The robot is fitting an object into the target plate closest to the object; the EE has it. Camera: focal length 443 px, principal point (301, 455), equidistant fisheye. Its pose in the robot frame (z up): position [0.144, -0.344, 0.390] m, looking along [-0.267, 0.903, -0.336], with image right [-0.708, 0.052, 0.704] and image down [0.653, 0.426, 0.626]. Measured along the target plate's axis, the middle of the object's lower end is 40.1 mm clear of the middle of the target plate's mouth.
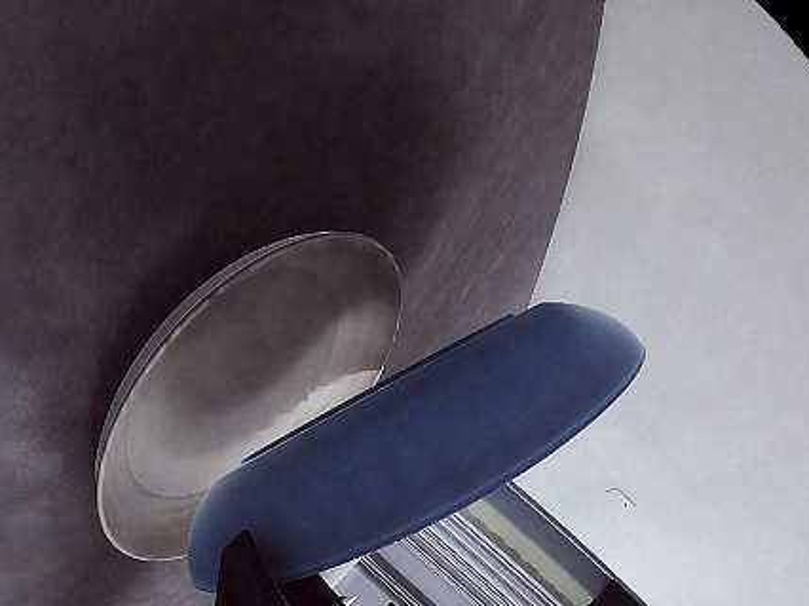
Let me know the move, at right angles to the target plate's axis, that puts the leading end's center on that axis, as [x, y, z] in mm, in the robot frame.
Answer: [23.5, 45.0, 0.0]

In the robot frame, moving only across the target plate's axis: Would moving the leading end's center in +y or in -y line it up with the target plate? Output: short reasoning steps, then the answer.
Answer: Move down in the image ≈ 39.5 mm, along [0.92, 0.40, 0.00]
Move away from the camera ≈ 31.9 mm, along [-0.40, 0.92, 0.00]
y: 39.5 × 0.4 + 31.9 × 0.92 = 45.1 mm
So: +y

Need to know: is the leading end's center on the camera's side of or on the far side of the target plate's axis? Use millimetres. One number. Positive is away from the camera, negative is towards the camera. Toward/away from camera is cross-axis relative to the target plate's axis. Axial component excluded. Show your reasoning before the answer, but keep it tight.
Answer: Leading end at (375, 386), target plate at (276, 419)
Gap along the axis ≈ 40.1 mm
Pushed straight in, it lands at (304, 334)
Its miss has a component of 31.1 px towards the camera
Scale that way ≈ 0.98 px/mm
Offset = 31.1 / 0.98 = 31.7 mm
So: -31.7

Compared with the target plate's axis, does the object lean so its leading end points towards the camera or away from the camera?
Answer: Towards

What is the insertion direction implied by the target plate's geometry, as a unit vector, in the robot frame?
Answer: [0.00, 0.00, -1.00]

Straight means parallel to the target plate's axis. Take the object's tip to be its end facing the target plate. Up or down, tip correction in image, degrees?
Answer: Down 22°

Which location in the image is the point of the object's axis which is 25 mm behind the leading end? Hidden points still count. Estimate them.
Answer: (404, 441)

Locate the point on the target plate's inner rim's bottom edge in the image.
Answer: (167, 558)

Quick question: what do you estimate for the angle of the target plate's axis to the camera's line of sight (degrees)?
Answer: 65°

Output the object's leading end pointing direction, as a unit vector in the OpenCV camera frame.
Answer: [-0.48, -0.87, -0.05]

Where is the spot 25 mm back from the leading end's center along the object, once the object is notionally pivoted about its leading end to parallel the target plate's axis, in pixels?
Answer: (424, 424)
